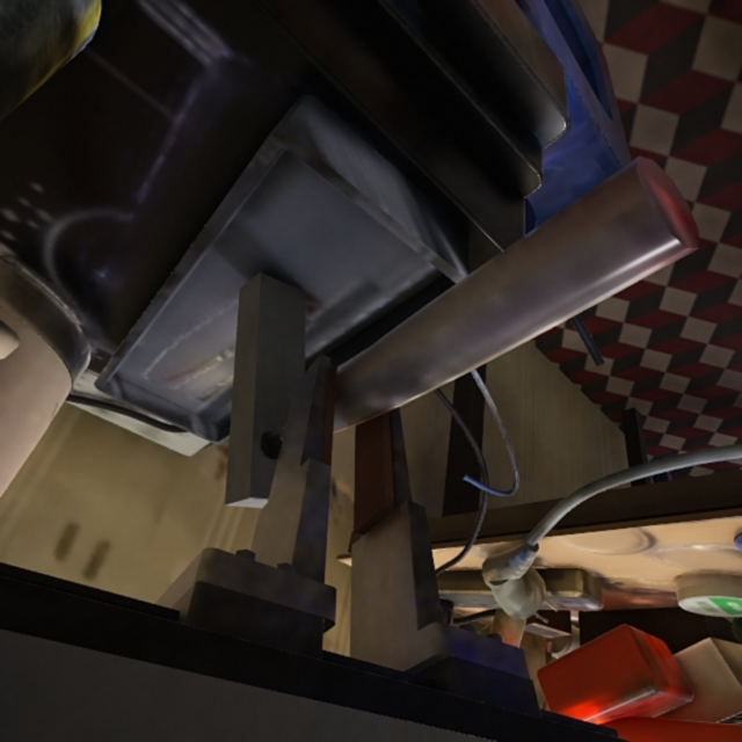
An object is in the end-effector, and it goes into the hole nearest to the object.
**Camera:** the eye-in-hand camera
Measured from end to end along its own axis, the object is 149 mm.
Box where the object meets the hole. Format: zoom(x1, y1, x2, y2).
zoom(210, 380, 330, 500)
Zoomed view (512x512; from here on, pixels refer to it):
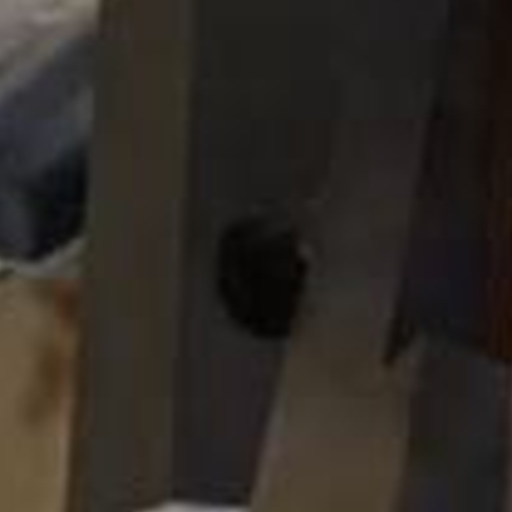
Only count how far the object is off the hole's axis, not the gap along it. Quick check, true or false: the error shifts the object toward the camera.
False
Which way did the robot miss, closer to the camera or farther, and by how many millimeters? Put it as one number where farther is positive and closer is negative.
+3.1 mm
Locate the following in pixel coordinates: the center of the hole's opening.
(270, 273)
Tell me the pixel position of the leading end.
(335, 238)
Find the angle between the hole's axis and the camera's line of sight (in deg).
36°
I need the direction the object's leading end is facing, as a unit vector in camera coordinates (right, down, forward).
[-0.55, 0.36, 0.75]
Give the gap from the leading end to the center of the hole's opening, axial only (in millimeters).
6.9 mm
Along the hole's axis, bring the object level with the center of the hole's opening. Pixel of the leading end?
(292, 255)
